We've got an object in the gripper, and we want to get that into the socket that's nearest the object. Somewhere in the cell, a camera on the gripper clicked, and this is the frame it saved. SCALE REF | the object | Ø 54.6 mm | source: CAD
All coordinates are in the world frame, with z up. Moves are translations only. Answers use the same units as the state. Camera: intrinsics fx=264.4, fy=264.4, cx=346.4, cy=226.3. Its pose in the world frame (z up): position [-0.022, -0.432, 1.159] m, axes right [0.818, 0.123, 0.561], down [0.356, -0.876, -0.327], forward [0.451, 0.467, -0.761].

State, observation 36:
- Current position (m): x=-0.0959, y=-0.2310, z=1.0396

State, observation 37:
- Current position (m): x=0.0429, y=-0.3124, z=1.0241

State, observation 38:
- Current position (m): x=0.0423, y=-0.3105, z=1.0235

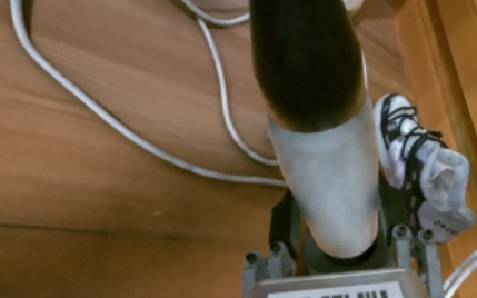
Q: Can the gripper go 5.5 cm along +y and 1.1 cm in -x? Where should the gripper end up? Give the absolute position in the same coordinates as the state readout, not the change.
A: x=0.0313, y=-0.2555, z=1.0235
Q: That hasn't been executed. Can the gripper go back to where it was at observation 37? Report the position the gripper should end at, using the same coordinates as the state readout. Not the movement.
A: x=0.0429, y=-0.3124, z=1.0241
